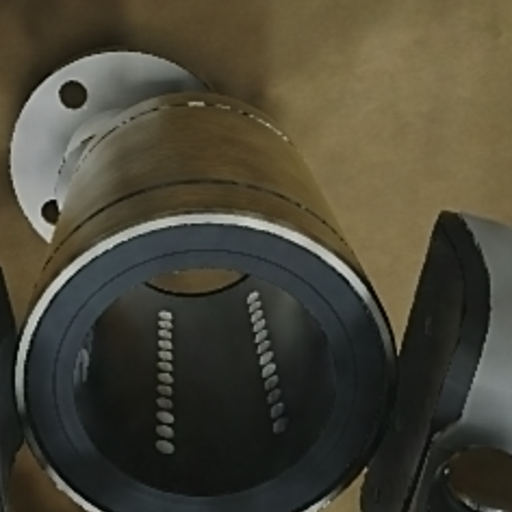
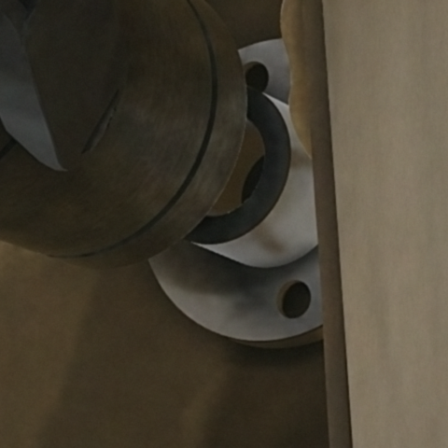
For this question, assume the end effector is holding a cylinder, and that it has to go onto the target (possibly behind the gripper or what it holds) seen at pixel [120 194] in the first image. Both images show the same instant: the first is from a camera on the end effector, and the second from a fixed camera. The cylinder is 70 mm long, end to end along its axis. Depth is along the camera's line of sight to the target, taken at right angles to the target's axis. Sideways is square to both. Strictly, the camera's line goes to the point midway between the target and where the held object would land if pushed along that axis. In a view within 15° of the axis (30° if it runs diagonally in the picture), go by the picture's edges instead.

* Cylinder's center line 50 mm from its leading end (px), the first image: (199, 323)

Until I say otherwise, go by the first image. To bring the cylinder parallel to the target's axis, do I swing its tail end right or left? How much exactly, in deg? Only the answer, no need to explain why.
0°

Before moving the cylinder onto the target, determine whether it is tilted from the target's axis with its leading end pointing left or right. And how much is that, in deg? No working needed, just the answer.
0°

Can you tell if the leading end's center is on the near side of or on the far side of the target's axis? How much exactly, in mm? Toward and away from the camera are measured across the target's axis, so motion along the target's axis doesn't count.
Far side, 0.3 mm

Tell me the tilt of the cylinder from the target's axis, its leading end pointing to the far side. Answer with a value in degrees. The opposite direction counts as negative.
1

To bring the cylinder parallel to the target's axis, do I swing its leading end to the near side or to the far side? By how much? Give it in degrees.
Near side, 1°
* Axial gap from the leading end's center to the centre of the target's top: 10.2 mm
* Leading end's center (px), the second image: (117, 122)
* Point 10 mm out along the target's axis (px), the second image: (187, 149)
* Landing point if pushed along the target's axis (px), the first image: (190, 198)

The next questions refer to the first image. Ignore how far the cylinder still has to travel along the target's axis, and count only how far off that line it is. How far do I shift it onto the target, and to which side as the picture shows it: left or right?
15.2 mm to the left

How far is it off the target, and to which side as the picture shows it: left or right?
15.2 mm to the right
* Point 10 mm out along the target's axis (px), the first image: (118, 210)
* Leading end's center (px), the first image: (191, 214)
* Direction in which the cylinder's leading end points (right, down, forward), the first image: [0.00, -0.39, 0.92]
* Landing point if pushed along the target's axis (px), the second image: (147, 135)
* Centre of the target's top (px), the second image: (216, 162)
